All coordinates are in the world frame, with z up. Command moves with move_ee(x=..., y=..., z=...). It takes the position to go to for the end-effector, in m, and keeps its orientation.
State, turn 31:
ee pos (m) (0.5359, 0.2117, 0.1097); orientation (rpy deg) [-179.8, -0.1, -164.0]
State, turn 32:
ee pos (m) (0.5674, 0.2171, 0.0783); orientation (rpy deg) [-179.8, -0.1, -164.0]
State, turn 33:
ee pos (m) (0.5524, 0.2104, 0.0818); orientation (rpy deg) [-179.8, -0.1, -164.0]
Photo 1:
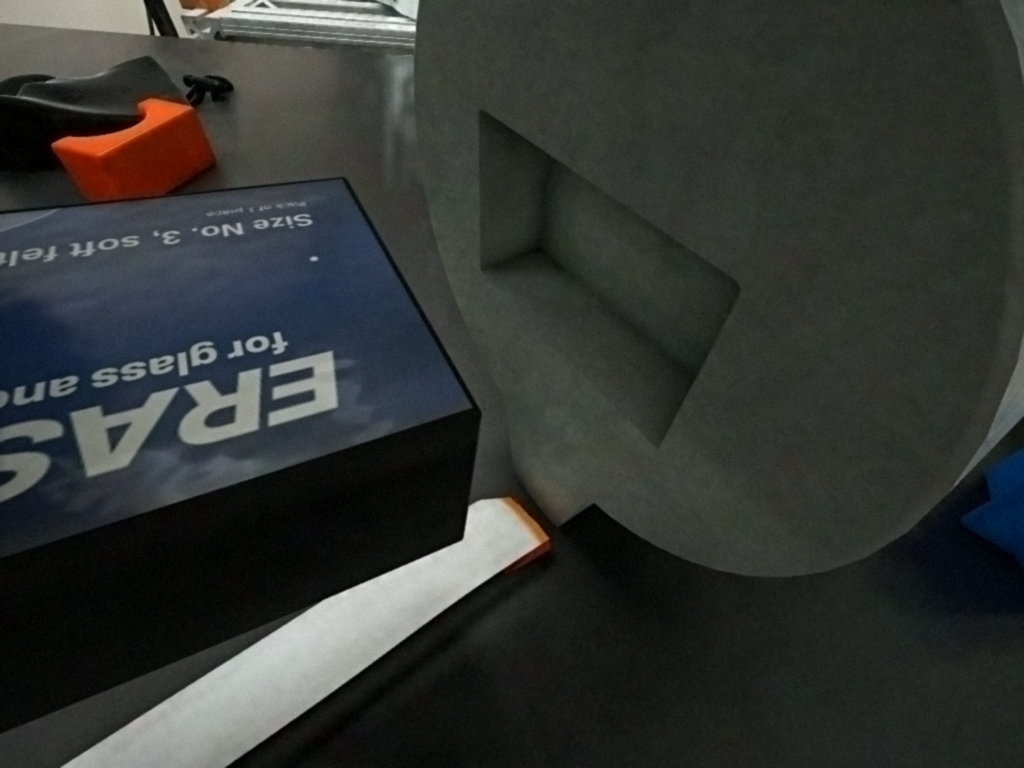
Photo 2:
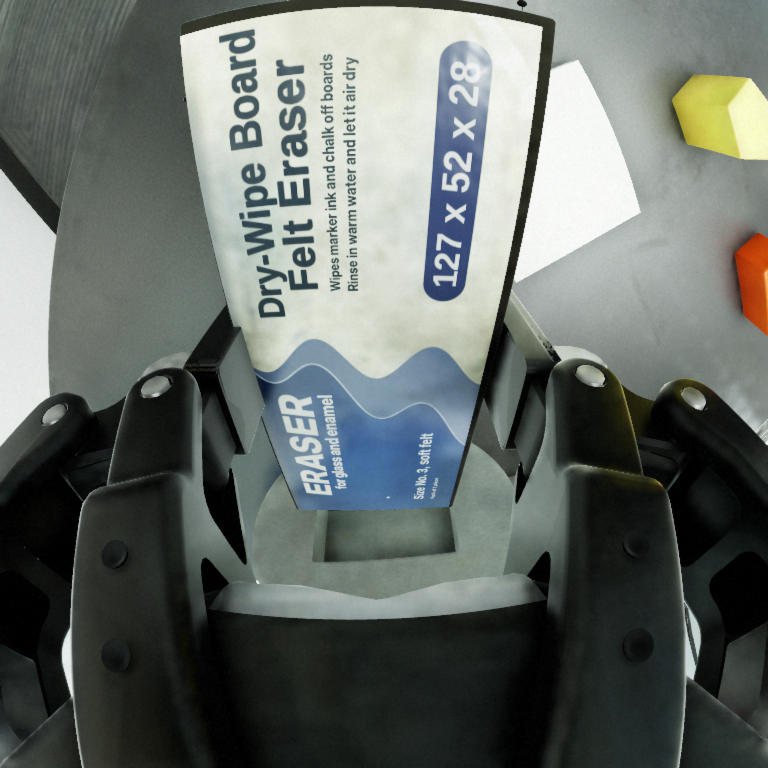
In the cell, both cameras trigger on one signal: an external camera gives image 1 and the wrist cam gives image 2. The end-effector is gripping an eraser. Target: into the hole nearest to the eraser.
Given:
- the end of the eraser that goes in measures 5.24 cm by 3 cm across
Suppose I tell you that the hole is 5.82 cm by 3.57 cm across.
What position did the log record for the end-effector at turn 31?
(0.5359, 0.2117, 0.1097)
